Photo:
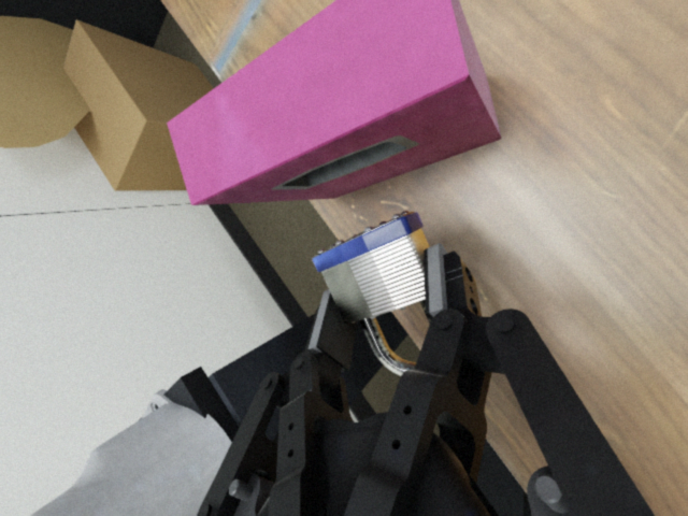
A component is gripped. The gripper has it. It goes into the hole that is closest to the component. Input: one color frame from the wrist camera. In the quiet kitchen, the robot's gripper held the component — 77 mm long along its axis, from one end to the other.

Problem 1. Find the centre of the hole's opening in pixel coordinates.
x=342, y=167

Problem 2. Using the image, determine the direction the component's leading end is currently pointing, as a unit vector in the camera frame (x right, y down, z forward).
[-0.41, -0.91, -0.02]

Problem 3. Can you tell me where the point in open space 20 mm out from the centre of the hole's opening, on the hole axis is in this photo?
x=354, y=210

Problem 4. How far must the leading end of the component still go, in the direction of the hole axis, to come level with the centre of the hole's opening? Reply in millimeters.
29.9 mm

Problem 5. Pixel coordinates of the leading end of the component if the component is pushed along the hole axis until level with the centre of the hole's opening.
x=344, y=169

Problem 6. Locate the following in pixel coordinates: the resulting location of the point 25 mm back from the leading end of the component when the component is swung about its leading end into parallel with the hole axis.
x=374, y=281

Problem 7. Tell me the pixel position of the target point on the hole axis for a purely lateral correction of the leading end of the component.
x=360, y=230

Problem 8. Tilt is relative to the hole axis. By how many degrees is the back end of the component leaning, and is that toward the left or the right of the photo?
9°, toward the right.

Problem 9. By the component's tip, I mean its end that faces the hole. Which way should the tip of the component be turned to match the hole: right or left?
Right

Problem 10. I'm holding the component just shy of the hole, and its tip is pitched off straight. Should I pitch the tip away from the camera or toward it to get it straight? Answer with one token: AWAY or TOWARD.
TOWARD

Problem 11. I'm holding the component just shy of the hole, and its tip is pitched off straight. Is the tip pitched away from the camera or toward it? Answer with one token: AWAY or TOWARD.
AWAY

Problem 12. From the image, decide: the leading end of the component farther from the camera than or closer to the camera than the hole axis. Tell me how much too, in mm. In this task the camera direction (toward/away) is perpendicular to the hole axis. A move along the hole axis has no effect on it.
Unclear from this view: somewhere between 2.0 mm farther and 13.0 mm farther. I'd look again from closer, or from another side.
